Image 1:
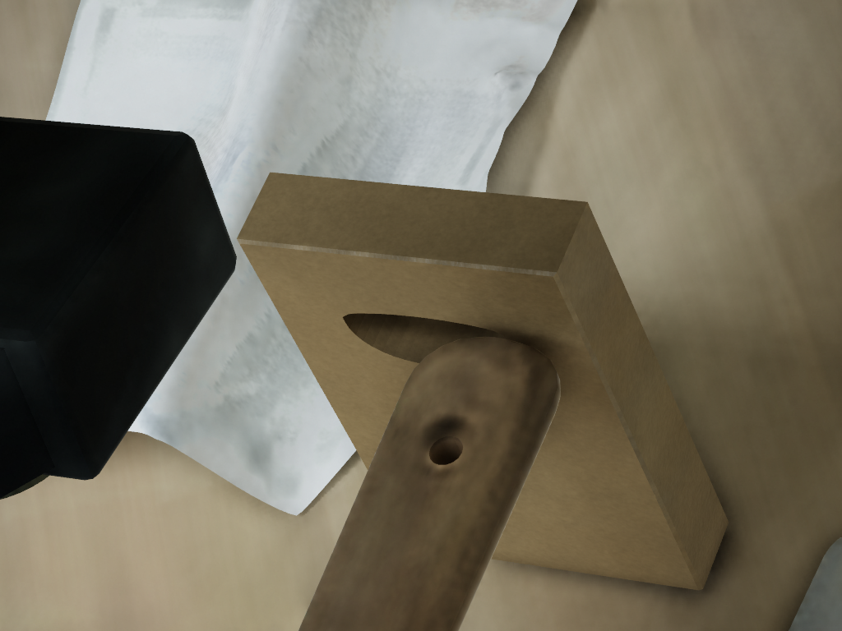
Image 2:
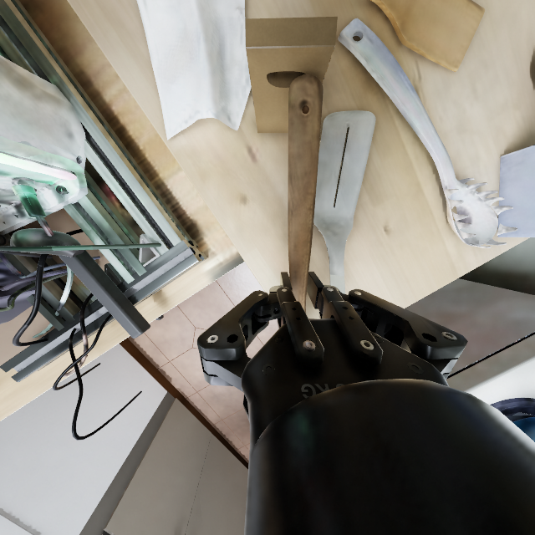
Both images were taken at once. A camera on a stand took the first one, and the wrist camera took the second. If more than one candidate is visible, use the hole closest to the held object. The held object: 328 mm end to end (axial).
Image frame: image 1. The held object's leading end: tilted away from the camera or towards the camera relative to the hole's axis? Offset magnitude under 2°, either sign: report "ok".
ok
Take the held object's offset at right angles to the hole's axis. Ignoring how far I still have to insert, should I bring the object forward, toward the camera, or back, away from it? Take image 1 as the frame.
I should bring it back.
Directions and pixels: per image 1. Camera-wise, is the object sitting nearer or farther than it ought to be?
nearer
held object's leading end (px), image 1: (505, 354)
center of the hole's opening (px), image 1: (430, 342)
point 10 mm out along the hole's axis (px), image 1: (409, 388)
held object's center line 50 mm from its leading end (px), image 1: (399, 595)
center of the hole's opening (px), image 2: (285, 79)
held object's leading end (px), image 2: (305, 80)
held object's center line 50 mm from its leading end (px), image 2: (302, 148)
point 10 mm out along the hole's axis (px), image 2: (285, 94)
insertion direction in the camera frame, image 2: [0.01, -0.98, -0.19]
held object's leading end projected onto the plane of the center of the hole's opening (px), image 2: (305, 77)
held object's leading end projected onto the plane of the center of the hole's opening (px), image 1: (509, 344)
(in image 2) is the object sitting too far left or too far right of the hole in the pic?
too far right
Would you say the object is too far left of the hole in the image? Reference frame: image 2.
No
